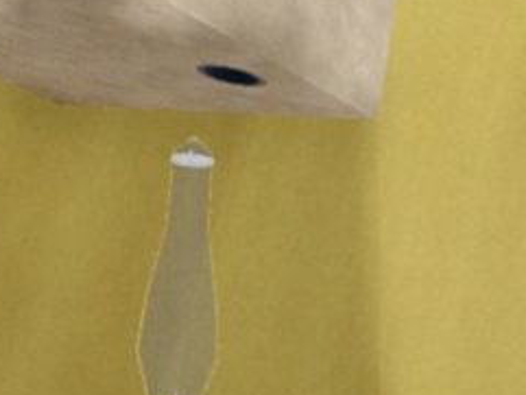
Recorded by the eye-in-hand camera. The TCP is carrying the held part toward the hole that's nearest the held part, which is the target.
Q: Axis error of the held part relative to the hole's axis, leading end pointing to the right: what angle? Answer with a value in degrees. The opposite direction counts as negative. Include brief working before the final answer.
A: Leading end at (194, 135)
20 mm back along its center line: (180, 307)
If it were straight, that would be at (158, 303)
The difference has a component of 23.2 px to the right
At about 8.66 px/mm, that's 23.2 / 8.66 = 2.7 mm
Its rear end leans asin(2.7 / 20) = 8° that way, so its leading end points to the left
=> -8

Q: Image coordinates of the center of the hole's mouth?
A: (230, 75)

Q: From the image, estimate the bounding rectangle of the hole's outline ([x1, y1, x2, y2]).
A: [202, 66, 259, 84]

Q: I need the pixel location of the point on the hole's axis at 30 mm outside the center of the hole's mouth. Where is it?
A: (178, 325)

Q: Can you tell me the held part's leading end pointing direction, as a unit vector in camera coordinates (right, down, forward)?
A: [0.09, -0.94, 0.33]

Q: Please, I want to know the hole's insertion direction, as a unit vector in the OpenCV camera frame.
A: [0.23, -0.91, 0.34]

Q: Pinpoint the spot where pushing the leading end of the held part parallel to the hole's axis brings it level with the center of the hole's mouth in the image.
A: (208, 71)
